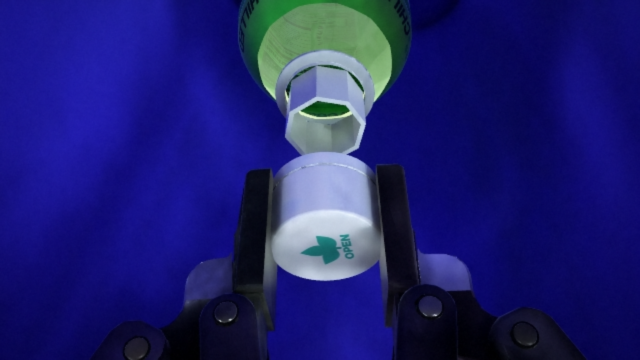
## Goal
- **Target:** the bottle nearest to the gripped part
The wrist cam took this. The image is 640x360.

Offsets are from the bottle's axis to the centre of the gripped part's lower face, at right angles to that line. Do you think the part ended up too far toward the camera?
No
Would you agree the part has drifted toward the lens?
No
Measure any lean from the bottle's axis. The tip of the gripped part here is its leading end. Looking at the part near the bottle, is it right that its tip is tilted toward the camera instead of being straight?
Yes
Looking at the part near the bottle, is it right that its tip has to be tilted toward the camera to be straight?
No
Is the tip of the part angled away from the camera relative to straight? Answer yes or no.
no
